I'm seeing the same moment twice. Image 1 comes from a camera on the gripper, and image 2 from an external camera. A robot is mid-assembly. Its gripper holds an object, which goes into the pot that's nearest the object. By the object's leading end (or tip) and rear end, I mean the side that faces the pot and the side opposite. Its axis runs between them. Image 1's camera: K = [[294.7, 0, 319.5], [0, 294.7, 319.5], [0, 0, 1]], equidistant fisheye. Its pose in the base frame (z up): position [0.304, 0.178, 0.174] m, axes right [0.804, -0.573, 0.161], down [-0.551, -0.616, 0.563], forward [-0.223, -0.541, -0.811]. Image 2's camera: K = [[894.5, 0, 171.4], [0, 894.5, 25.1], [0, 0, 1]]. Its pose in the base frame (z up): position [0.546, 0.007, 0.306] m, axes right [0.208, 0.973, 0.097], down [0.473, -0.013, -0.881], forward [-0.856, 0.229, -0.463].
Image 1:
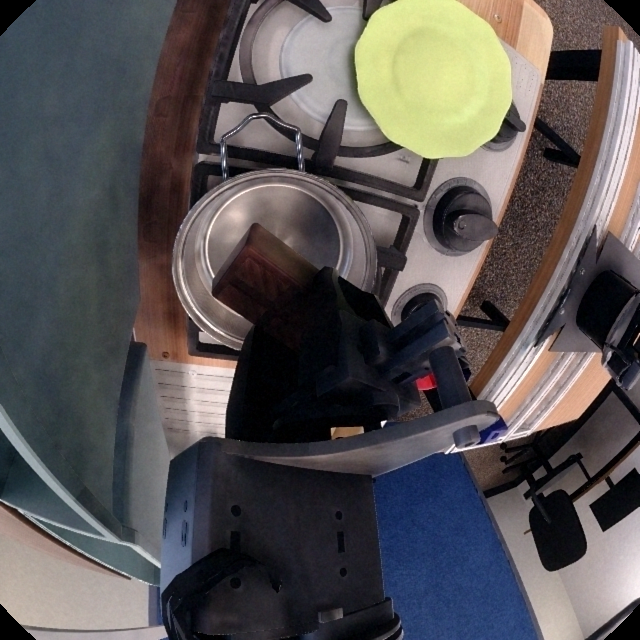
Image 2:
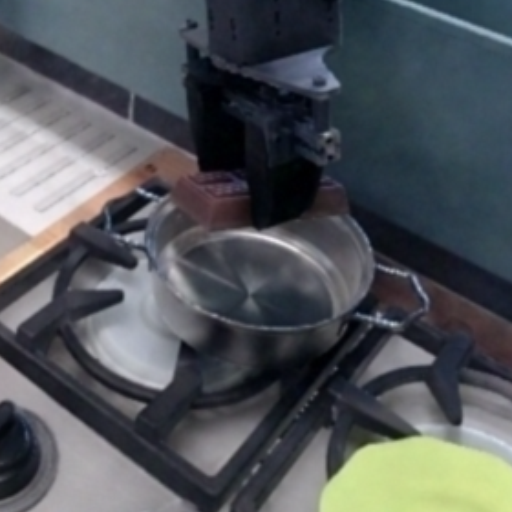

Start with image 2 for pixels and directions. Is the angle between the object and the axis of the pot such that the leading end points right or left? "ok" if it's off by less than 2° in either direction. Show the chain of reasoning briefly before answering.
Leading end at (259, 206)
10 mm back along its center line: (262, 183)
If it were straight, that would be at (263, 187)
The difference has a component of 1.2 px left
At about 2.51 px/mm, that's 1.2 / 2.51 = 0.5 mm
Its rear end leans asin(0.5 / 10) = 3° that way, so its leading end points right
So: right

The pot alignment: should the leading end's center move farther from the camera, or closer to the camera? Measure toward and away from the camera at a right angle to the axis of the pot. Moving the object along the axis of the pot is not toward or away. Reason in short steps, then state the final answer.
Image 2: leading end at (259, 206), pot at (258, 242)
Image 1: leading end at (303, 304), pot at (275, 275)
Let g be the gap along the axis, d the offset away from image 2's camera, and s the offset to the right in image 2
s ≈ -2.4 mm
In image 2 it looks 14.1 mm out along the axis: 0.76 g + 0.65 d = 14.1
In image 1 it looks 10.2 mm across the axis (right is positive): -0.98 d - 0.22 s = 10.2
Solving: g = 27.0 mm, d = -9.9 mm
So: farther

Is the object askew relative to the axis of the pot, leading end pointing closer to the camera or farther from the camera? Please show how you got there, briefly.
If it were straight, the object would be seen about 52° from end-on
It's seen about 68° from end-on
Its rear end leans 68 - 52 = 16° farther from the camera, so its leading end points closer to the camera
So: closer
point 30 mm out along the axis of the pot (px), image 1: (277, 310)
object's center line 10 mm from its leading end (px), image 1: (299, 321)
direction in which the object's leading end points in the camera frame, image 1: [0.11, -0.65, 0.75]
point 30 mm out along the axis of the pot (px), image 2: (269, 187)
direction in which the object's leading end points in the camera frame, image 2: [-0.10, 0.98, 0.19]
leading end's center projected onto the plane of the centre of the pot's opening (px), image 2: (250, 257)
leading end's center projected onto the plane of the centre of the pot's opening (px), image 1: (296, 274)

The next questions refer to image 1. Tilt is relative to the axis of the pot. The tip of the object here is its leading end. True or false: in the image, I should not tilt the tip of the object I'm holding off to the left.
False

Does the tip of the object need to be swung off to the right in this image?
No.
